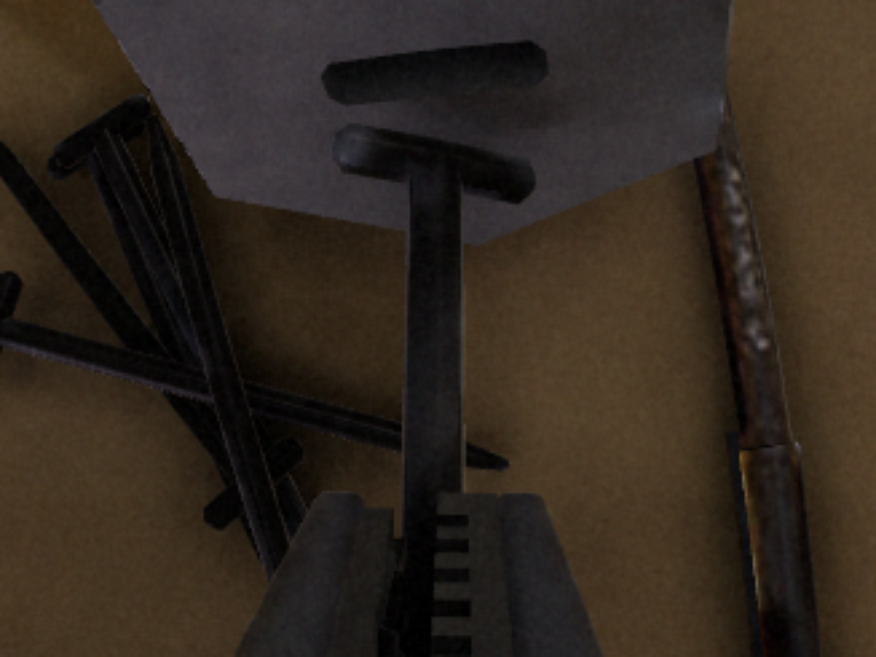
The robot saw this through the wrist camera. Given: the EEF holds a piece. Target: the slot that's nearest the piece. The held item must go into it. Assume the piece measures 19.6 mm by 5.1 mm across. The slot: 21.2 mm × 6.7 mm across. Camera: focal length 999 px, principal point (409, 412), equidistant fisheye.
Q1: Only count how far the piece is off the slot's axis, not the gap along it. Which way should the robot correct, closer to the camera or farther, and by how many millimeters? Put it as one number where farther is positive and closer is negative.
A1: -5 mm

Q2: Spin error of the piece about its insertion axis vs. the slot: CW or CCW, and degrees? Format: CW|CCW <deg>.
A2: CW 27

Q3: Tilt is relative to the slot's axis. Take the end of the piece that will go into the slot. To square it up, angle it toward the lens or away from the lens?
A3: Away from the lens

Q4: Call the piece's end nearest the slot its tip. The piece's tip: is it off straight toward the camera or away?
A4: Toward, by 2°.
